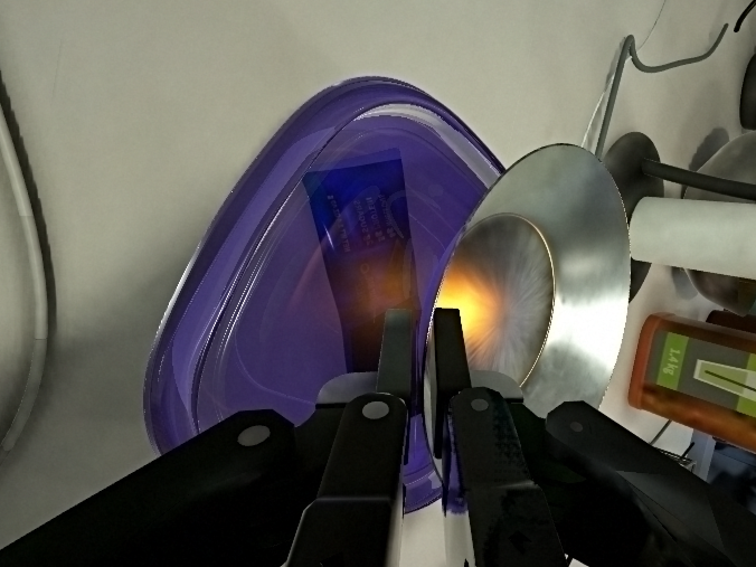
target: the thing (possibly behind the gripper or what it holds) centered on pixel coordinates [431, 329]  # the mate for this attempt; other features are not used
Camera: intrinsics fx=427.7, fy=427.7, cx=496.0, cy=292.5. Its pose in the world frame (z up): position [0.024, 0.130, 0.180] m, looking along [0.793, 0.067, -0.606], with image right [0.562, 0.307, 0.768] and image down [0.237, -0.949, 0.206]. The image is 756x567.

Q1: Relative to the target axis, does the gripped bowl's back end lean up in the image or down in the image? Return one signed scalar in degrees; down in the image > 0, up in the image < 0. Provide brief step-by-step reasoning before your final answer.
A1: Leading end at (498, 316)
20 mm back along its center line: (539, 327)
If it were straight, that would be at (538, 328)
The difference has a component of 1.3 px up in the image
At about 2.59 px/mm, that's 1.3 / 2.59 = 0.5 mm
Its back end leans asin(0.5 / 20) = 1° that way, so its leading end points down in the image
Final answer: -1

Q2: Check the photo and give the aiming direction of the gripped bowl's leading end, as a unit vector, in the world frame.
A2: [0.00, -0.03, -1.00]

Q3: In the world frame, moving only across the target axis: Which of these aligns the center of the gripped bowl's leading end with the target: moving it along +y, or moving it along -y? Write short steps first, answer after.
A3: Move down in the image ≈ 14.4 mm, along [-0.03, -1.00, 0.00]
Move farther from the camera ≈ -10.3 mm, along [1.00, -0.03, 0.00]
y: 14.4 × -1.0 + -10.3 × -0.03 = -14.1 mm
Final answer: -y

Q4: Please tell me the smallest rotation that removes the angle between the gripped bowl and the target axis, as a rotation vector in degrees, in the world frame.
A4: [1, 0, 0]

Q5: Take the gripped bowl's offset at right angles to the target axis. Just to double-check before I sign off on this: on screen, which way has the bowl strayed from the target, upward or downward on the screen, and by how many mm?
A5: Upward, 14.4 mm

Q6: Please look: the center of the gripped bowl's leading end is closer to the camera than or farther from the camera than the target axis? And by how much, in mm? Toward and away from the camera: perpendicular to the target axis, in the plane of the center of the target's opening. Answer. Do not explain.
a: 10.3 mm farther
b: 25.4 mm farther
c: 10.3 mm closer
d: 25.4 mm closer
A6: a
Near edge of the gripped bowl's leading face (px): (425, 286)
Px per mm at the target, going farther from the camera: 1.6
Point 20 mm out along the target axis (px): (465, 342)
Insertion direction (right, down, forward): [-0.77, -0.21, 0.61]
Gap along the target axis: 23.9 mm
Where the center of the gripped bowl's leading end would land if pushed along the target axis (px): (457, 303)
